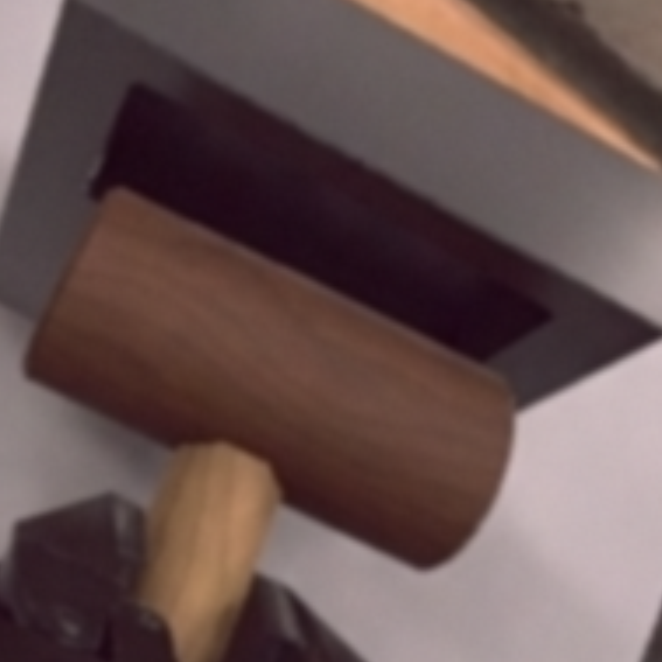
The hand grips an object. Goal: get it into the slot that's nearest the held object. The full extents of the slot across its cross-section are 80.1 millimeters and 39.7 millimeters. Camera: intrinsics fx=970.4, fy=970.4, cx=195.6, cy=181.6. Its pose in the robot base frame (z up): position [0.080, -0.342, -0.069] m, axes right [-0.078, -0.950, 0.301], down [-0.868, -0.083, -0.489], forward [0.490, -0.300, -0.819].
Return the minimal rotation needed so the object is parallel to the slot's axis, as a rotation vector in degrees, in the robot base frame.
[4, 7, -2]

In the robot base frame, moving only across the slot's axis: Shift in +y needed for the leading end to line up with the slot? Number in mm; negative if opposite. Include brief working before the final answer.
Move right ≈ -2.6 mm, along [-0.47, -0.86, 0.20]
Move away from the camera ≈ -4.1 mm, along [-0.09, -0.18, -0.98]
y: -2.6 × -0.86 + -4.1 × -0.18 = 3.0 mm
Answer: 3.0

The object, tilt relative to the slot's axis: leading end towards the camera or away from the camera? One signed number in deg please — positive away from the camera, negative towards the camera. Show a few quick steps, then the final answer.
If it were straight, the object would be seen about 58° from end-on
It's seen about 67° from end-on
Its tail end leans 67 - 58 = 9° away from the camera, so its leading end points towards the camera
Answer: -9

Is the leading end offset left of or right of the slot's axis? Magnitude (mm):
Right, 2.6 mm

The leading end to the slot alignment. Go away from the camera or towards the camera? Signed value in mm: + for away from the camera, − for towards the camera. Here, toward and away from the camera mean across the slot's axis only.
-4.1

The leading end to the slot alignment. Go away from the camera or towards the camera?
Towards

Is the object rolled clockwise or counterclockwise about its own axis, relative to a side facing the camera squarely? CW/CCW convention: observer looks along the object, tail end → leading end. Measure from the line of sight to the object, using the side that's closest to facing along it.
Clockwise

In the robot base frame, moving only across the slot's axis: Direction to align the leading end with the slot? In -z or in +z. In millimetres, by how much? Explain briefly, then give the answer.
Move right ≈ -2.6 mm, along [-0.47, -0.86, 0.20]
Move away from the camera ≈ -4.1 mm, along [-0.09, -0.18, -0.98]
z: -2.6 × 0.2 + -4.1 × -0.98 = 3.5 mm
Answer: +z, 3.5 mm

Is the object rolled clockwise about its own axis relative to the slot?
No

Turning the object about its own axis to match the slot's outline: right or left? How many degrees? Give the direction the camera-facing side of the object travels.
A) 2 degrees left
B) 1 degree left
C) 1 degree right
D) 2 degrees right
D
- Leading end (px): [300, 286]
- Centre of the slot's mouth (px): [300, 249]
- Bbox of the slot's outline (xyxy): [82, 77, 559, 390]
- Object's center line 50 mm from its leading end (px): [191, 558]
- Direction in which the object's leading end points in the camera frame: [0.39, -0.81, 0.44]
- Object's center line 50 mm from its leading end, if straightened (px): [194, 548]
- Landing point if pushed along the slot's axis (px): [309, 266]
